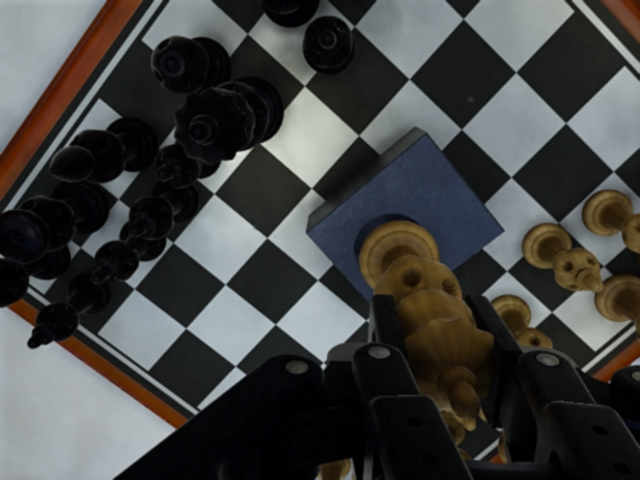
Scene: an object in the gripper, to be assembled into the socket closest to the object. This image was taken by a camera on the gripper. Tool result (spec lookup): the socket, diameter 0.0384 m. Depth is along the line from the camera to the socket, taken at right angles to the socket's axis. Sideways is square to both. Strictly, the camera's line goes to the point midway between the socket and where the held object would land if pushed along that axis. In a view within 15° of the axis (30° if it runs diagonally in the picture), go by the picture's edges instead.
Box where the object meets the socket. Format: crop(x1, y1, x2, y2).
crop(160, 60, 520, 420)
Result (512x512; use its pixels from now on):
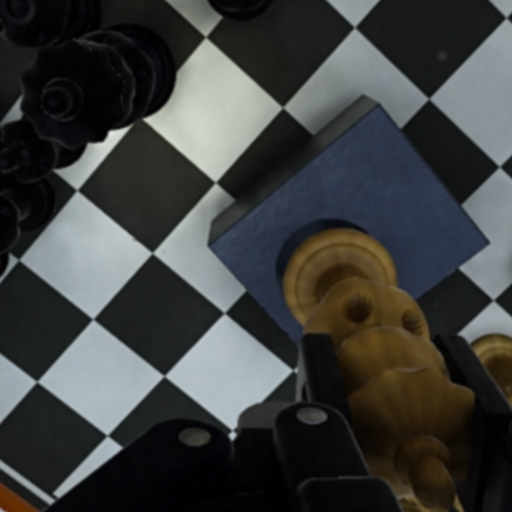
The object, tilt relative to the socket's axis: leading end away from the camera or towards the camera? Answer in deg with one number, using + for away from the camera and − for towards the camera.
1
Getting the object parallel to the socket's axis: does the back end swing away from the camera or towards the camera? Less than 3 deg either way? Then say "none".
none
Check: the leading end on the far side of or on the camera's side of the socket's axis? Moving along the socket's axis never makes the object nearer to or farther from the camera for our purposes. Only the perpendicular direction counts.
Camera's side
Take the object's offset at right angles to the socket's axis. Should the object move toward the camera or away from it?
away
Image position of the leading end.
(338,281)
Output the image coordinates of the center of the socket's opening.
(328,270)
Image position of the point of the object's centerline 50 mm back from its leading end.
(362,340)
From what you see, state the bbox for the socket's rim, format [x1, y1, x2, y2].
[275, 218, 382, 319]
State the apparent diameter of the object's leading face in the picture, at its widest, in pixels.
112 px
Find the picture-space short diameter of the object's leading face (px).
105 px
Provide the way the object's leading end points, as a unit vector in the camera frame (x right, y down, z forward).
[0.03, -0.26, 0.96]
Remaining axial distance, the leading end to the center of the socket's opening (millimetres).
33.3 mm
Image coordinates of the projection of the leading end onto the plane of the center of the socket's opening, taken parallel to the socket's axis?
(327,251)
